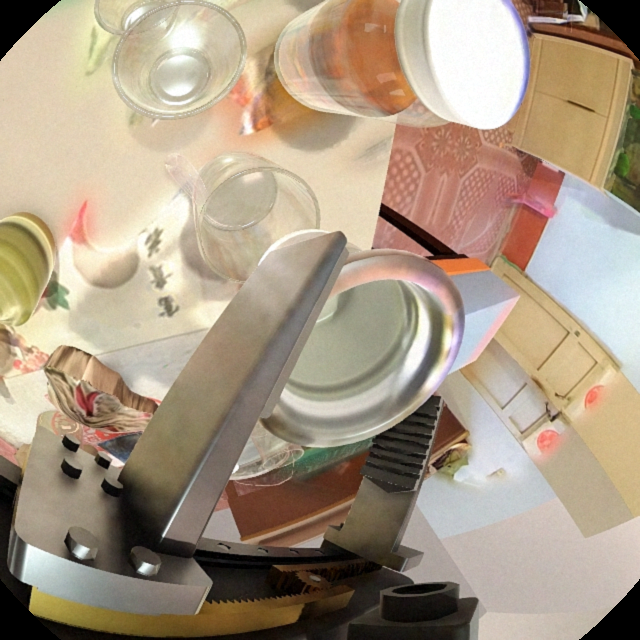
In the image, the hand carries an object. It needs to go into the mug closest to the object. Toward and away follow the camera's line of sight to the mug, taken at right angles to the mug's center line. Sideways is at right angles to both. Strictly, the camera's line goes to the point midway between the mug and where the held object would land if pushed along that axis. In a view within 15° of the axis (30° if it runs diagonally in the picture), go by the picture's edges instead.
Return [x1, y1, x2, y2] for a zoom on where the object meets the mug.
[140, 130, 530, 520]
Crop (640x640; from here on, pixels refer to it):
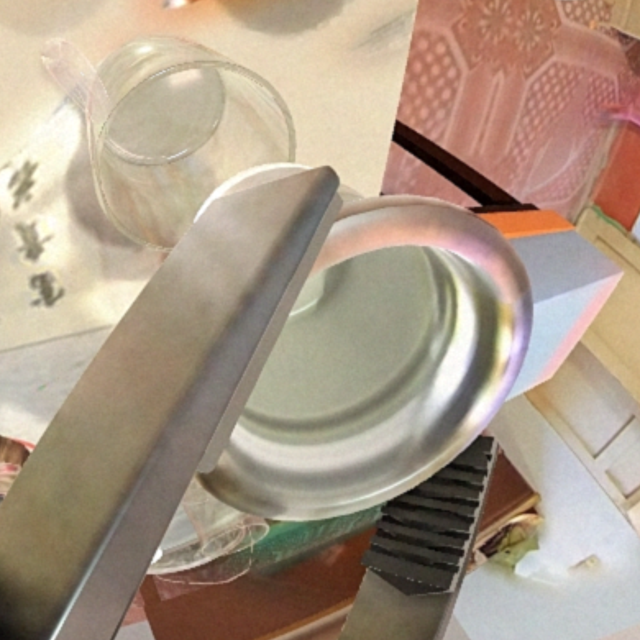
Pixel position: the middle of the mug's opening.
(200, 165)
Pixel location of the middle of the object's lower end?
(274, 247)
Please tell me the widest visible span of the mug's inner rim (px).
199
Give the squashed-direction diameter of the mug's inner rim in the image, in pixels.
170
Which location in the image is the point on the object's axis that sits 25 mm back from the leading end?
(300, 284)
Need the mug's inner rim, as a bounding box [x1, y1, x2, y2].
[99, 67, 290, 248]
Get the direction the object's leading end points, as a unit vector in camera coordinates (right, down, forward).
[-0.31, -0.50, 0.81]
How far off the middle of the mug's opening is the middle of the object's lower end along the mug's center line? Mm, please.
36 mm
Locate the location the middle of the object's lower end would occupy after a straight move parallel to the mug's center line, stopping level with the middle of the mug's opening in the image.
(236, 194)
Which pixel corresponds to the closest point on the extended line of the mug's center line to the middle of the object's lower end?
(234, 216)
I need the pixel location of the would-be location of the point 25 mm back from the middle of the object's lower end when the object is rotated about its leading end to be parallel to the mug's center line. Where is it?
(311, 297)
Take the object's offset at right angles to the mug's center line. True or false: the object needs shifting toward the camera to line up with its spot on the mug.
True
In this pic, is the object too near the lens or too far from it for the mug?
Too far
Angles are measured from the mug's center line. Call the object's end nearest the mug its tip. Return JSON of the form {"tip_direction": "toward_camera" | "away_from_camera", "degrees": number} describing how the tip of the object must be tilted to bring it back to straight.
{"tip_direction": "toward_camera", "degrees": 14.3}
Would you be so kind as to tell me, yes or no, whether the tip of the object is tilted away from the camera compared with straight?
Yes
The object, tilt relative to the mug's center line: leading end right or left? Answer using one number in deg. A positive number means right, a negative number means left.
1.0
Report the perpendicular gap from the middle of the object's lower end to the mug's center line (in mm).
19
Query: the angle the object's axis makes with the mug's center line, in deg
14.3
